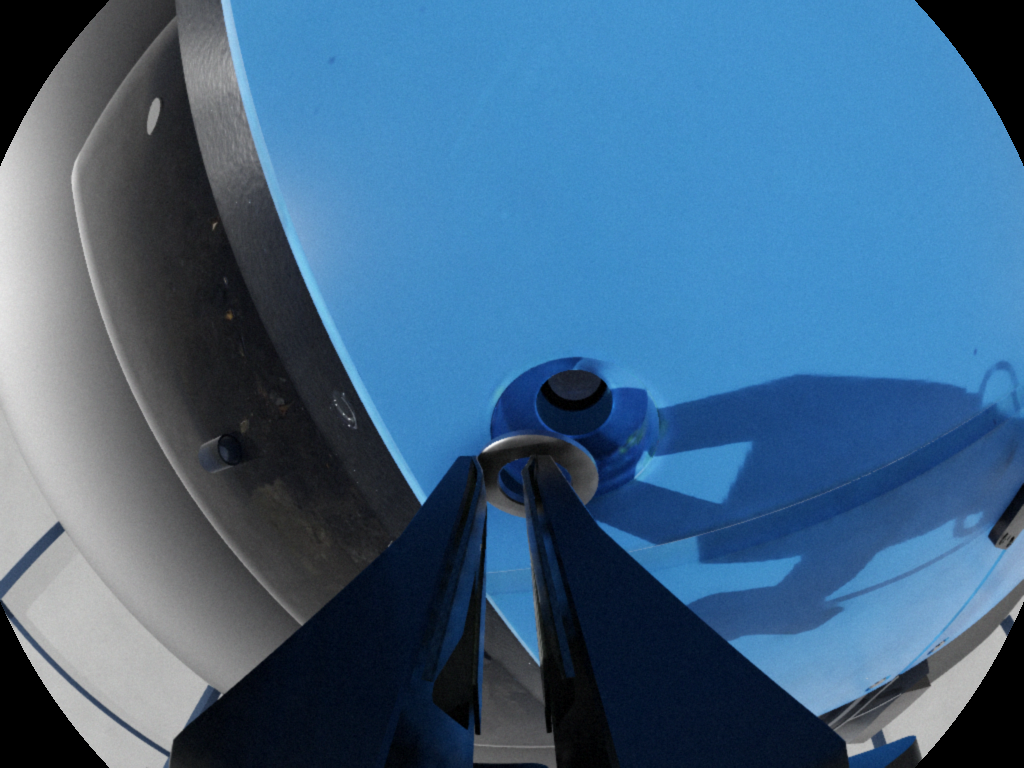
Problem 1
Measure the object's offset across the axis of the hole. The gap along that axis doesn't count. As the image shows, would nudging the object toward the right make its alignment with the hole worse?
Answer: No
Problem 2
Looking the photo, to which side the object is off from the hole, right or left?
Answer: Left
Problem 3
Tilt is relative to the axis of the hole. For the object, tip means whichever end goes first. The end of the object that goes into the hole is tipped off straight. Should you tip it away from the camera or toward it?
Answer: away
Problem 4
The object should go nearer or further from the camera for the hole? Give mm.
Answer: Nearer, 9.2 mm.
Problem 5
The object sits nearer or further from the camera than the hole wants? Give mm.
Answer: Further, 9.2 mm.
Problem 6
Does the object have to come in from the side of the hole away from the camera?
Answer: Yes
